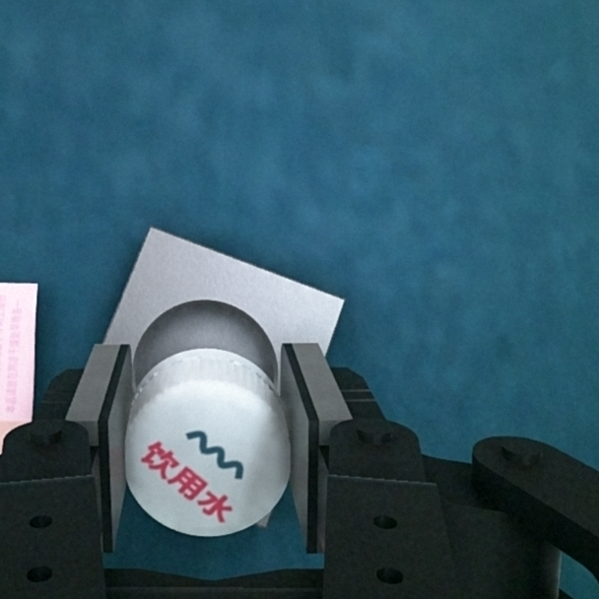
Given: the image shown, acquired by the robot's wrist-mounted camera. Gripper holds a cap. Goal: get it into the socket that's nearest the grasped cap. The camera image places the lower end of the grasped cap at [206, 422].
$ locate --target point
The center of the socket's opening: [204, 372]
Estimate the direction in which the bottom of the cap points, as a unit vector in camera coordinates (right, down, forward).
[0.04, -0.21, 0.98]

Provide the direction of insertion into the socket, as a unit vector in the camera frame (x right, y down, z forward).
[0.03, 0.22, 0.98]

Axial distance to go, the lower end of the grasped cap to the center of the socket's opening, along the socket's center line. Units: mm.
Can't tell exactly from nearly end-on: probably 4 to 23 mm. A look from the side would help.

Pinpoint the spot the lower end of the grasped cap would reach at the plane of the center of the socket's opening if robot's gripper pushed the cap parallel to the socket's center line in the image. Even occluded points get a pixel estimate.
[205, 420]

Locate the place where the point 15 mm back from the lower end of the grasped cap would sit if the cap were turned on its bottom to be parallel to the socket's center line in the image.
[207, 423]

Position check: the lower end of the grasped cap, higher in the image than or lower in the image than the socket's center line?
lower

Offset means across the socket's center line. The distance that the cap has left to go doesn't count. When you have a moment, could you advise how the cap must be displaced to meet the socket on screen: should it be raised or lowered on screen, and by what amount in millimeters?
Raised, 10.3 mm

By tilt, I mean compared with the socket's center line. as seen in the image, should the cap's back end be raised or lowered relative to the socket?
it should be raised.

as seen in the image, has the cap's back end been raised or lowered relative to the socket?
it's been lowered.
